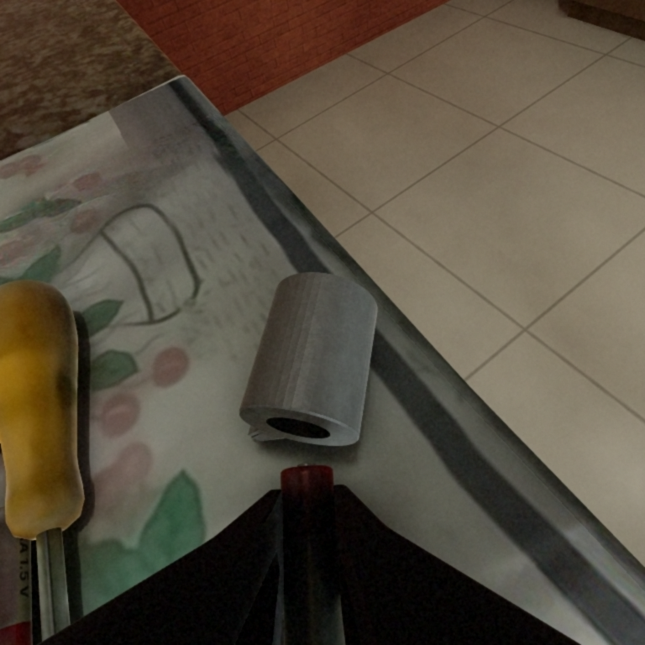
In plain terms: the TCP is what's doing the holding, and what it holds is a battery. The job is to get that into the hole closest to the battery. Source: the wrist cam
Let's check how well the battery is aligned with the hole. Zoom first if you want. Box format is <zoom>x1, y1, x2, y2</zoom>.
<zoom>100, 255, 490, 645</zoom>
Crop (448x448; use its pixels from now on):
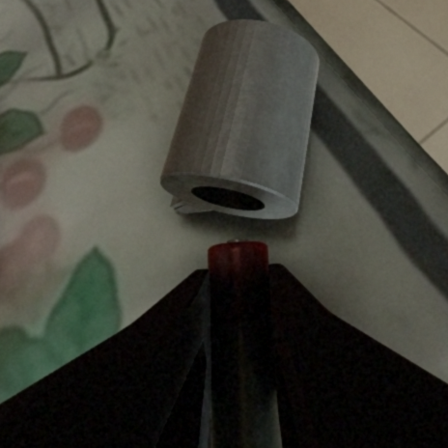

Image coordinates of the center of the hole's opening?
[227, 199]

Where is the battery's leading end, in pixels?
[237, 239]

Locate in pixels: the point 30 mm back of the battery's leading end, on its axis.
[245, 395]

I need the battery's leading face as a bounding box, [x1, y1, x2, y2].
[208, 235, 266, 244]

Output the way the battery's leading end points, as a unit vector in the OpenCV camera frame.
[-0.07, -0.89, 0.46]

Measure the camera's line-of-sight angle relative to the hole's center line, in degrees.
77°

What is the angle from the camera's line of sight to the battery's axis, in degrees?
83°

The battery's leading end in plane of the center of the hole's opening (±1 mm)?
No

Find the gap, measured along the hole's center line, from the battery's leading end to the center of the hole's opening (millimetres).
8.3 mm

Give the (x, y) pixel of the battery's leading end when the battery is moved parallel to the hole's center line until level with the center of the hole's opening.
[244, 204]

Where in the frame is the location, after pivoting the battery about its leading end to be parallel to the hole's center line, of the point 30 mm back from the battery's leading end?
[206, 394]

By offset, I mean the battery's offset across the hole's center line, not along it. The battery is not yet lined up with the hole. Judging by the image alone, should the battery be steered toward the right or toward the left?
Toward the left

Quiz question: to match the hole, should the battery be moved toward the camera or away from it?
Toward it

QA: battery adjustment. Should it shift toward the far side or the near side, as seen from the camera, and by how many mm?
Near side, 1.8 mm

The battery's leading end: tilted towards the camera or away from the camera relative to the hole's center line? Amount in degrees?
Towards, 1°

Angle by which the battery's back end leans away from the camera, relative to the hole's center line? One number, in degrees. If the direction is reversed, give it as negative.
1

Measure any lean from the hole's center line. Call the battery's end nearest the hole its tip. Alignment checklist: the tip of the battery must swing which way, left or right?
right
